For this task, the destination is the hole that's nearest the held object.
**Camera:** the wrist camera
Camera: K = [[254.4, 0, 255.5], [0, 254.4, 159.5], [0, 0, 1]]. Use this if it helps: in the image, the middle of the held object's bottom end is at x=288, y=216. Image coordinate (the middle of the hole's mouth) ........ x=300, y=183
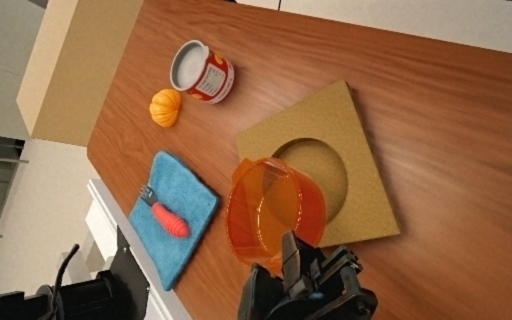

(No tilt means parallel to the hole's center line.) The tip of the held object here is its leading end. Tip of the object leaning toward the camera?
Yes

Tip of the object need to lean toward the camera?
No

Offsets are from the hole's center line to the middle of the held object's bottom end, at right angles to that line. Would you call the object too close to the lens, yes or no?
No

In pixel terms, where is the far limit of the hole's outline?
x=262, y=182

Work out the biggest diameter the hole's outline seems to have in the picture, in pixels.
93

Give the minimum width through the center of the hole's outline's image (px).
85

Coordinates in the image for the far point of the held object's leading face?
x=258, y=213

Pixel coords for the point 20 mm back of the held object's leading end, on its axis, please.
x=272, y=212

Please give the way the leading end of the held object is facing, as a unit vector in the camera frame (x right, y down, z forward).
[0.73, 0.29, 0.62]

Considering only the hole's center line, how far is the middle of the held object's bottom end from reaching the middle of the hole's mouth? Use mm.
13 mm

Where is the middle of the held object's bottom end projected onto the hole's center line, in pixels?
x=294, y=181

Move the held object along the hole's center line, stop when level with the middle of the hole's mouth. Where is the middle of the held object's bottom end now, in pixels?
x=294, y=215

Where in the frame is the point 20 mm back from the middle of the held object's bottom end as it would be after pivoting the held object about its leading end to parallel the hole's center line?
x=276, y=216
